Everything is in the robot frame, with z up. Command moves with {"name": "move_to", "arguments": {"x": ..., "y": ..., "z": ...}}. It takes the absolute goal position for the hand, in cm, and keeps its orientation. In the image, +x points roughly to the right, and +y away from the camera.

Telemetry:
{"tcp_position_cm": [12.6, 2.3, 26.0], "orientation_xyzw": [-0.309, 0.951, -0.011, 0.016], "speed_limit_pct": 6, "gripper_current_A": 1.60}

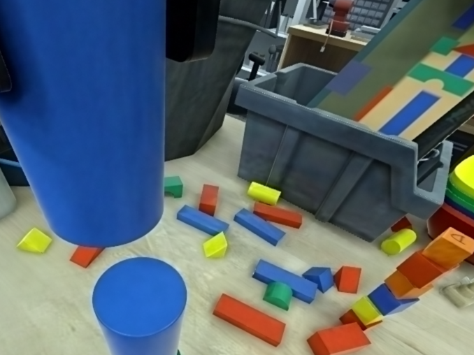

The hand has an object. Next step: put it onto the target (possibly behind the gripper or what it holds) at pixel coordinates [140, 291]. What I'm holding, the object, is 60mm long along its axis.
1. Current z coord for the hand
26.0

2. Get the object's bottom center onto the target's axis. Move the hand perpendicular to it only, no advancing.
{"name": "move_to", "arguments": {"x": 13.4, "y": 1.2, "z": 26.0}}
